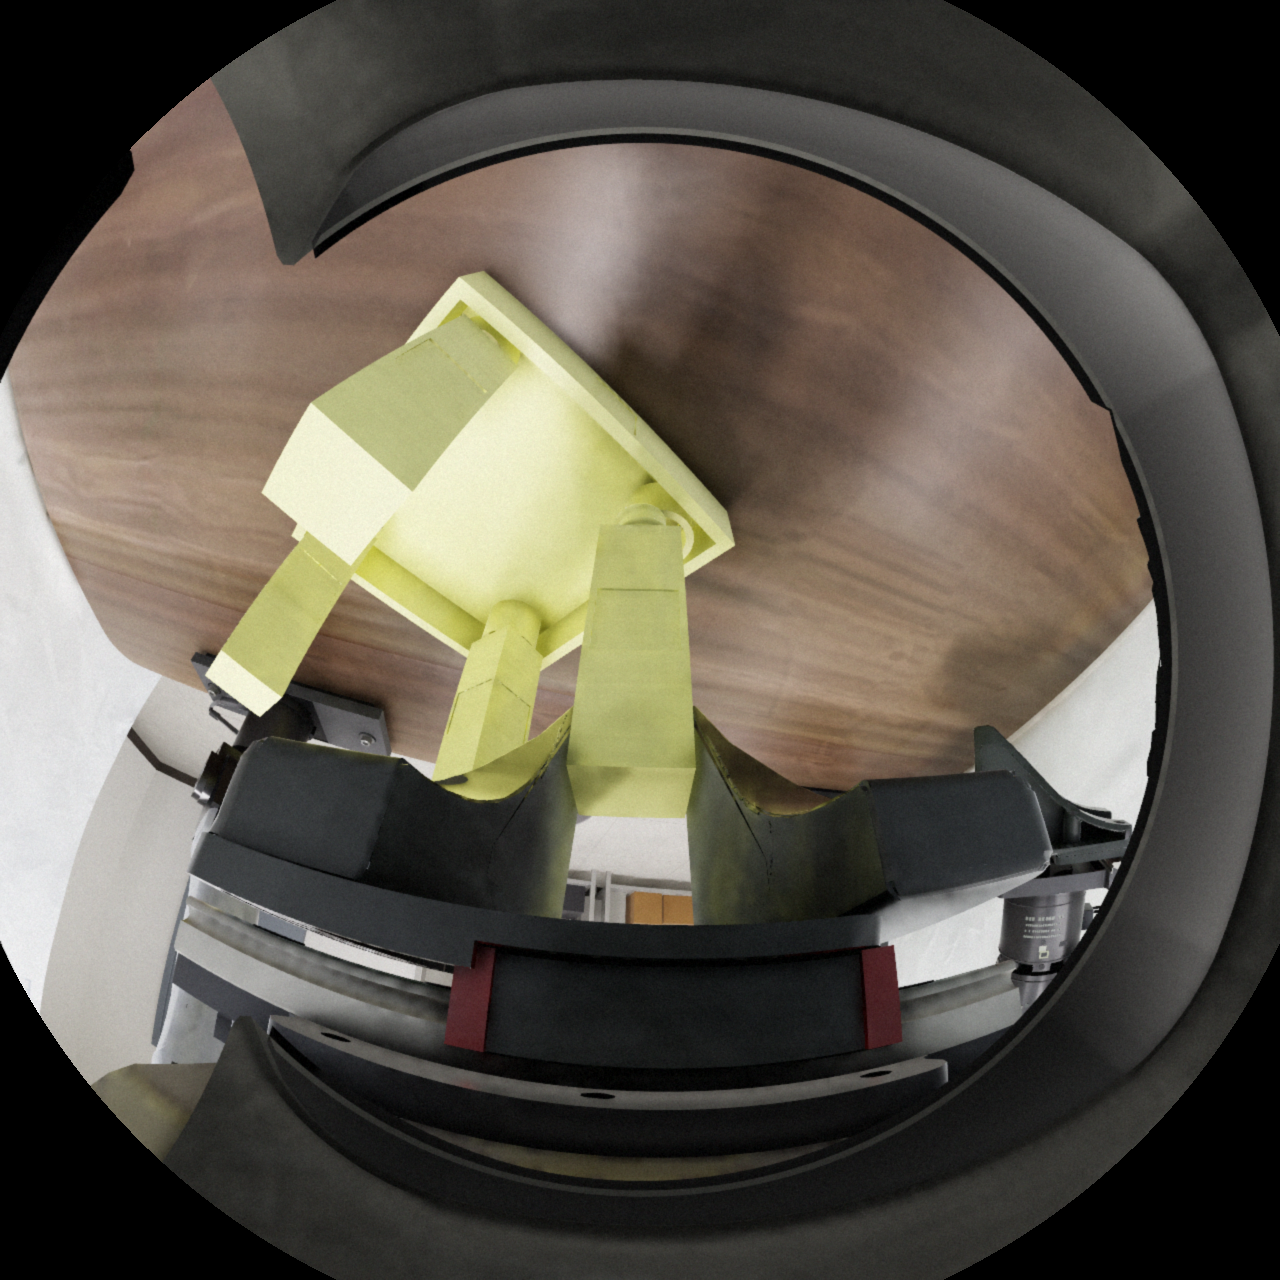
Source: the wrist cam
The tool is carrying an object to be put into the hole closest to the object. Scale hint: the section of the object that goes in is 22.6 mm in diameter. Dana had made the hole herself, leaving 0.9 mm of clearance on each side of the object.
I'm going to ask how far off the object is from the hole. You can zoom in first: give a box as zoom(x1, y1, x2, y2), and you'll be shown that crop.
zoom(530, 420, 800, 690)
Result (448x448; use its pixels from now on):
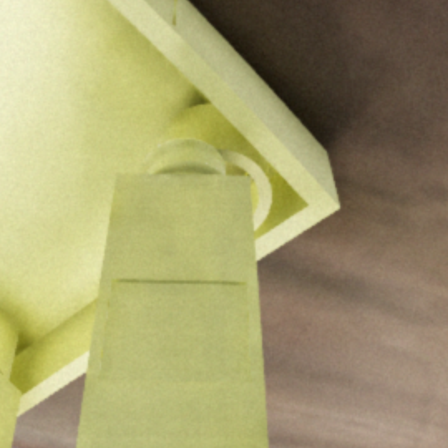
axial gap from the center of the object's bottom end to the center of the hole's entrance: 4 mm
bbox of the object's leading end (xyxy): [145, 135, 225, 201]

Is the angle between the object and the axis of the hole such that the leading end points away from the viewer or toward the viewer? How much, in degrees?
0°

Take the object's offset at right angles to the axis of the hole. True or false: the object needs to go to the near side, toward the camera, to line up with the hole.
False
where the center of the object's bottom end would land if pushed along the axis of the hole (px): (185, 160)
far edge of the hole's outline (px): (212, 235)
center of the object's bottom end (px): (185, 169)
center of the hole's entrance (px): (213, 198)
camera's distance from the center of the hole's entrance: 22.1 cm
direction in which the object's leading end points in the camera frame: [0.02, -0.72, 0.69]
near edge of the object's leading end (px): (185, 134)
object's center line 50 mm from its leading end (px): (180, 296)

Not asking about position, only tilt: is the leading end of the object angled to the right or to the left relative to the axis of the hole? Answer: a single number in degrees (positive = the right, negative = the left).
0
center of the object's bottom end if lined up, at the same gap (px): (213, 207)
